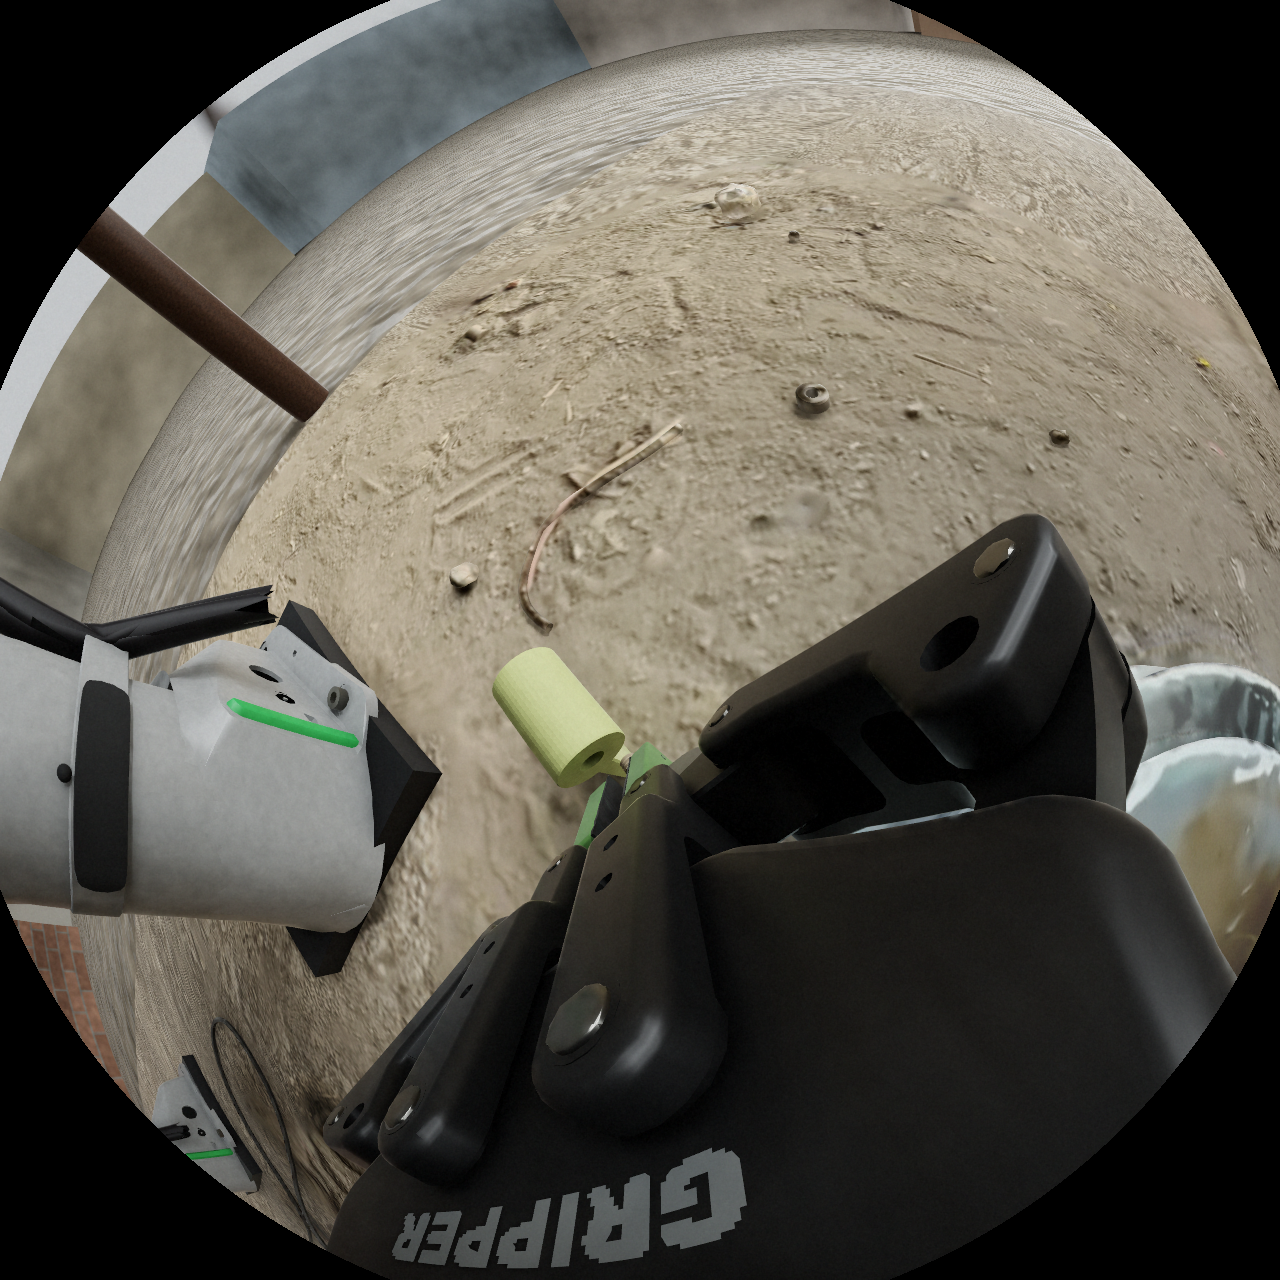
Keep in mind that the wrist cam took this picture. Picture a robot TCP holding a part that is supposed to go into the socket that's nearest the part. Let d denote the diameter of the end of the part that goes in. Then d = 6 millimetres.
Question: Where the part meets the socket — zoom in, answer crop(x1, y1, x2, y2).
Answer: crop(550, 680, 670, 800)
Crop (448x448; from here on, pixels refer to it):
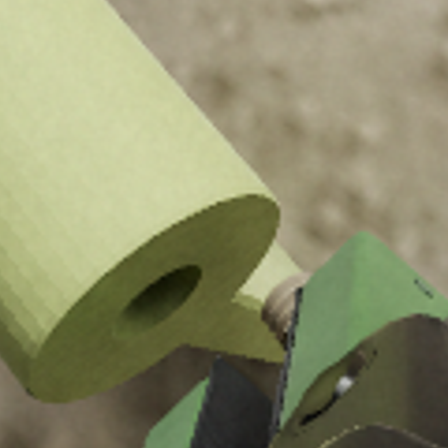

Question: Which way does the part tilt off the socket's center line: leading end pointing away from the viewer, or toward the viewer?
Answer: Away

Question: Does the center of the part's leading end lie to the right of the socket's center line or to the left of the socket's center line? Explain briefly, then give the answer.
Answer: Leading end at (289, 293), socket at (157, 302)
Gap along the axis ≈ 5.4 mm
Pushed straight in, it lands at (247, 243)
Its miss has a component of 106.8 px to the right
Scale that way ≈ 12.78 px/mm
Offset = 106.8 / 12.78 = 8.4 mm
Answer: Right
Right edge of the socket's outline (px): (200, 267)
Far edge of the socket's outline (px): (170, 315)
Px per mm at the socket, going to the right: 12.9
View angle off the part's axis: 62°
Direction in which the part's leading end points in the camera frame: [-0.54, -0.58, 0.61]
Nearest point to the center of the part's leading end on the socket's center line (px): (199, 354)
